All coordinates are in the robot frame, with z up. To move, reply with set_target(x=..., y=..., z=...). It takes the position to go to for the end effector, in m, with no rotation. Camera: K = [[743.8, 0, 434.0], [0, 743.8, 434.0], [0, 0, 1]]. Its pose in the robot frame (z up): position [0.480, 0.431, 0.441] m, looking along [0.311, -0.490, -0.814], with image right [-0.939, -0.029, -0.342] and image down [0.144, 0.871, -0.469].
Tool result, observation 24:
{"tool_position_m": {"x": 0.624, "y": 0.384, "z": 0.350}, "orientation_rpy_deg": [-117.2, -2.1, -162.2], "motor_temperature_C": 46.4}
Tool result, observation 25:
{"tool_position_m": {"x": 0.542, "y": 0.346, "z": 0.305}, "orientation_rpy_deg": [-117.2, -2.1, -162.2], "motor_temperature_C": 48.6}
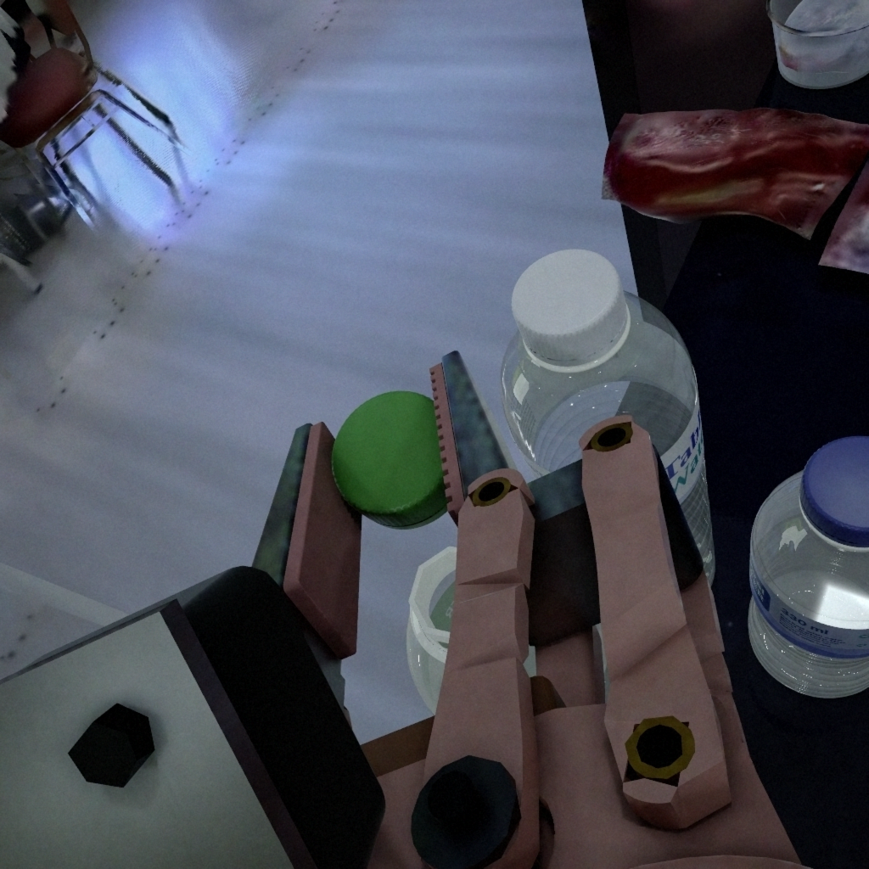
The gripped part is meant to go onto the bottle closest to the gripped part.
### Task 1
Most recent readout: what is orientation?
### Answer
[-117.2, -2.1, -162.2]
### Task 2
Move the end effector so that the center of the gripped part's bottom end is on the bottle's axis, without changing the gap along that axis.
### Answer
set_target(x=0.541, y=0.366, z=0.305)
